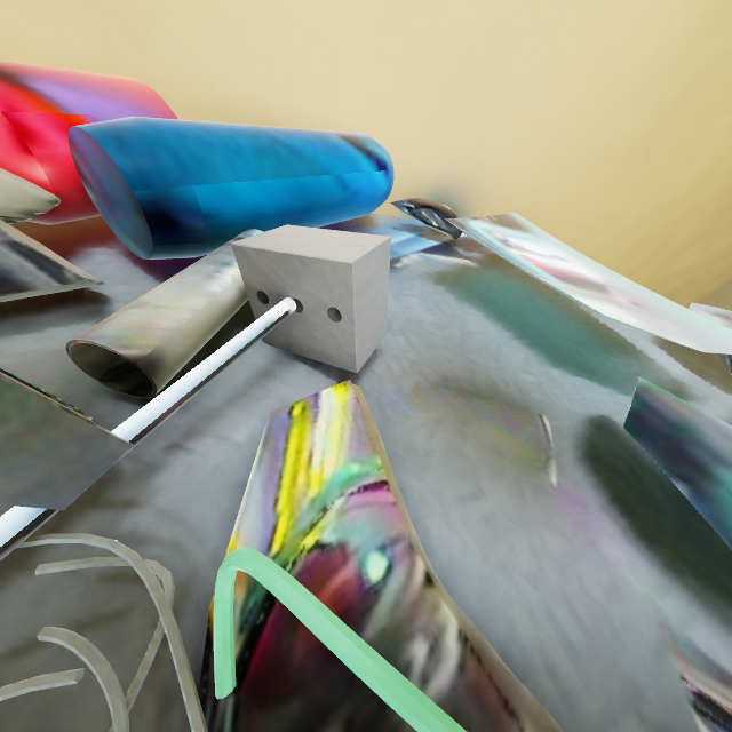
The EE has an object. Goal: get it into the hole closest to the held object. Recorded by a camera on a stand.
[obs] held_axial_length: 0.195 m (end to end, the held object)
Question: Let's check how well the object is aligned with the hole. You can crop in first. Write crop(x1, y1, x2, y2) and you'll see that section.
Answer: crop(220, 260, 340, 380)
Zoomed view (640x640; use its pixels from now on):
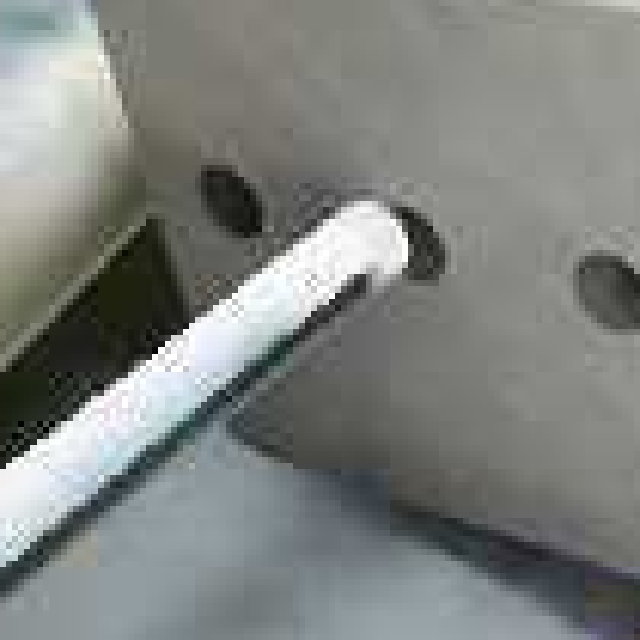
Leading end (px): (381, 234)
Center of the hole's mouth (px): (410, 245)
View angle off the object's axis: 51.4°
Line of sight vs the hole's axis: 48.2°
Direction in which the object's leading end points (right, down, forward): [0.43, -0.65, 0.63]

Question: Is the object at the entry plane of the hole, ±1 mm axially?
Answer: Yes
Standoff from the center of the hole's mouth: 1.0 mm
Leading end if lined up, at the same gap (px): (404, 249)
